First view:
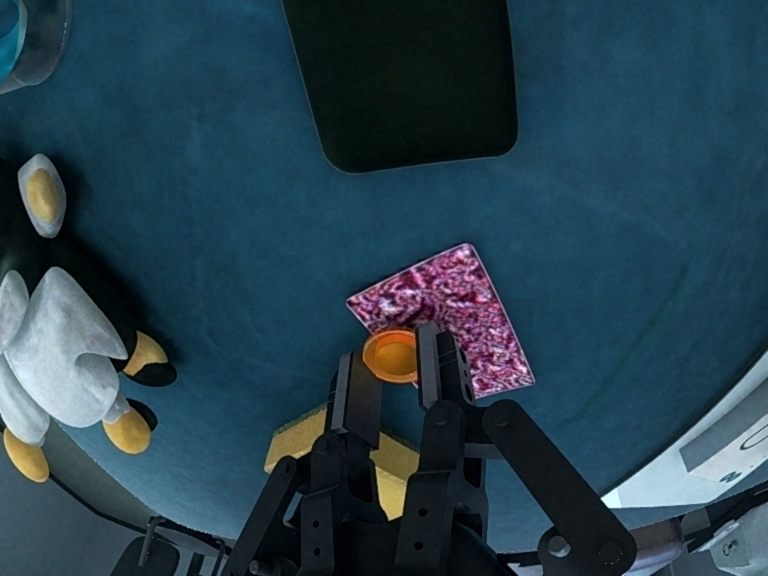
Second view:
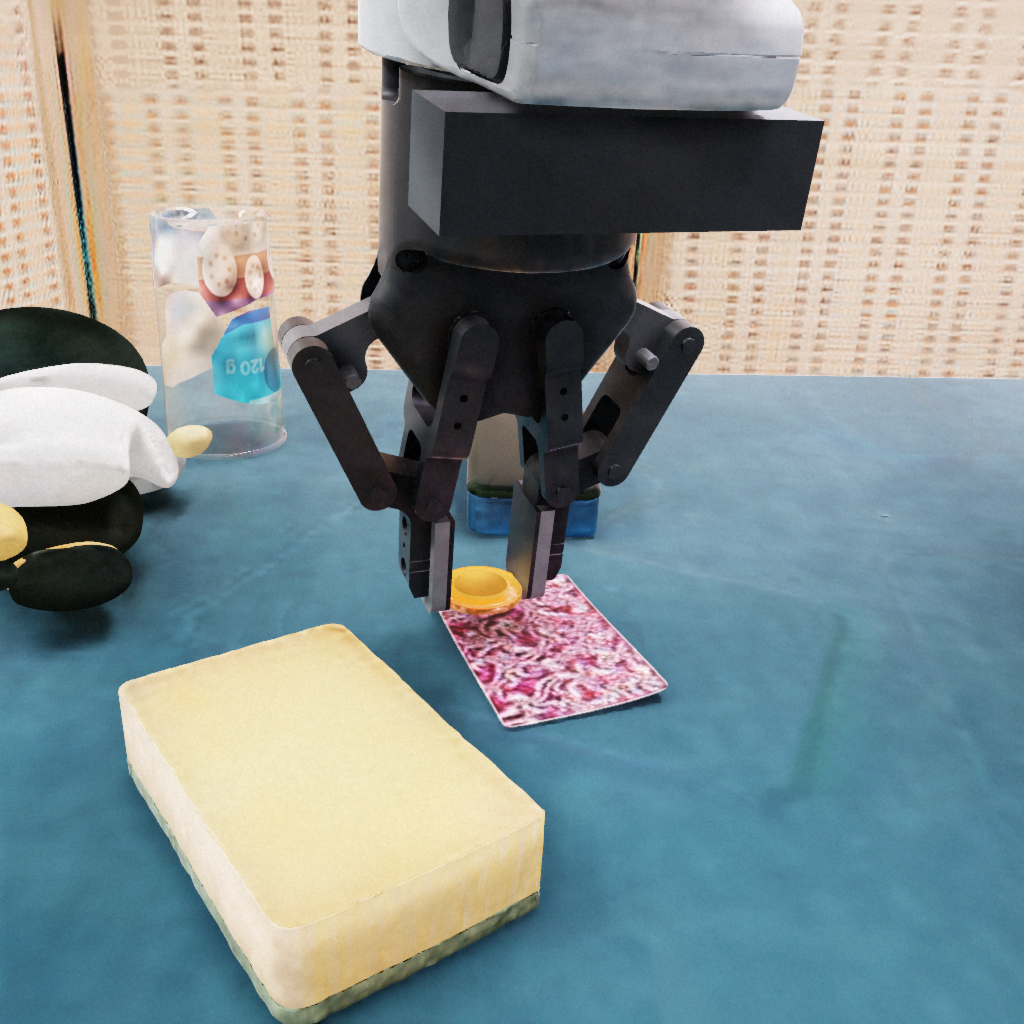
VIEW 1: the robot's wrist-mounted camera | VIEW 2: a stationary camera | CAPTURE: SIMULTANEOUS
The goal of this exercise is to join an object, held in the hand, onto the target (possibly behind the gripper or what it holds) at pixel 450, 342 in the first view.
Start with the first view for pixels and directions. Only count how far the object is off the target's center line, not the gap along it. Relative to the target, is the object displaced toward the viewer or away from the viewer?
Toward the viewer
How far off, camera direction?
6 mm too close to the camera.
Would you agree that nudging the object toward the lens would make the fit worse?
Yes
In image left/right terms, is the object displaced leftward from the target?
Yes
